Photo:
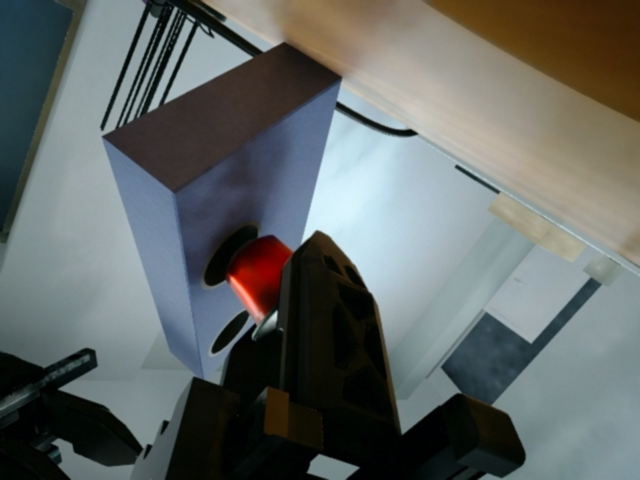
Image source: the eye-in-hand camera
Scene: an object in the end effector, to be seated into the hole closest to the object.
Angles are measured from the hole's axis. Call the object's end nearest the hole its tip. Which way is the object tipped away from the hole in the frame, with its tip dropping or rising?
rising

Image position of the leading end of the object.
(243, 250)

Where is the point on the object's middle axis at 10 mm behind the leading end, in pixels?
(261, 269)

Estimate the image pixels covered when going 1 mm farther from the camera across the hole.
1.0

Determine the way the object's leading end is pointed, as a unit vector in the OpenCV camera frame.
[-0.69, -0.69, 0.20]

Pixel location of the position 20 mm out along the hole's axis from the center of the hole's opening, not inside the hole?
(273, 288)

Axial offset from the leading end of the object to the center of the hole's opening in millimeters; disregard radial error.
1.8 mm

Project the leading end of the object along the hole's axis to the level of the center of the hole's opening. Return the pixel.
(239, 247)
